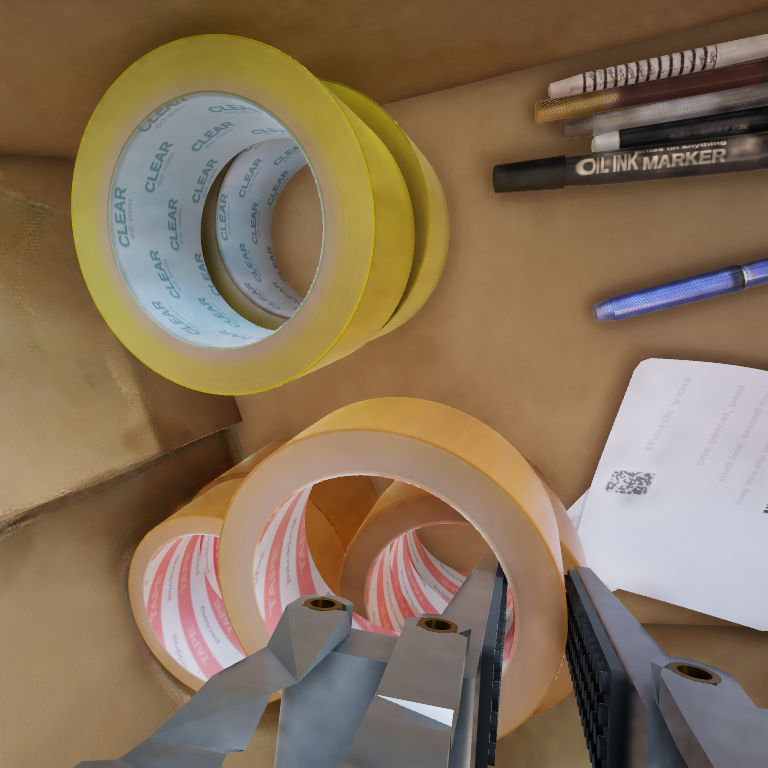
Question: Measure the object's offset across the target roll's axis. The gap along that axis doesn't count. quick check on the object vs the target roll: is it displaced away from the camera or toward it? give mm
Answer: toward the camera, 34.1 mm
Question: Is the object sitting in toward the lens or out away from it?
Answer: in
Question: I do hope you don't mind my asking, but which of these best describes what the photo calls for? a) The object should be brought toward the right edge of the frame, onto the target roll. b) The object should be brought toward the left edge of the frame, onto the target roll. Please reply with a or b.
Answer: a
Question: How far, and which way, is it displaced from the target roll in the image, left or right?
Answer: 26.2 mm left
